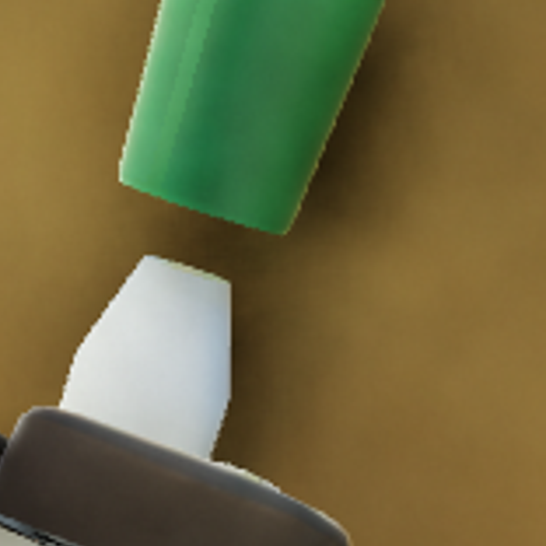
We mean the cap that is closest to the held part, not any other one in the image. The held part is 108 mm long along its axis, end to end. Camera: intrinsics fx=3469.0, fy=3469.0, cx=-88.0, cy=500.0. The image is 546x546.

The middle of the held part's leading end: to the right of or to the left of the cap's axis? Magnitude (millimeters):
Right, 1 mm
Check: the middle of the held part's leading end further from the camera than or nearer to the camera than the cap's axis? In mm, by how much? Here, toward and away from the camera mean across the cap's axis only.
Unclear from this view: probably between 19 mm nearer and 7 mm further. I'd look again from closer, or from another side.
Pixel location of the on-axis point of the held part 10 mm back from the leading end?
(153, 374)
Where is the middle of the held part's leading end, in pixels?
(187, 269)
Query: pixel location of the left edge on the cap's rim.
(124, 181)
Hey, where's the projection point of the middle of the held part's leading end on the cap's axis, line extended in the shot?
(181, 267)
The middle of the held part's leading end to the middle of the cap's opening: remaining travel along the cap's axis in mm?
6 mm
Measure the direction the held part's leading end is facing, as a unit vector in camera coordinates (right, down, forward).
[0.30, -0.94, -0.16]
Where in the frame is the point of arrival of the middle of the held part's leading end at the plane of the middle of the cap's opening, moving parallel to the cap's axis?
(207, 209)
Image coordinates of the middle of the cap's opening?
(202, 207)
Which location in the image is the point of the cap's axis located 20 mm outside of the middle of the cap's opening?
(131, 417)
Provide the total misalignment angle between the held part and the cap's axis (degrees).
1 degree
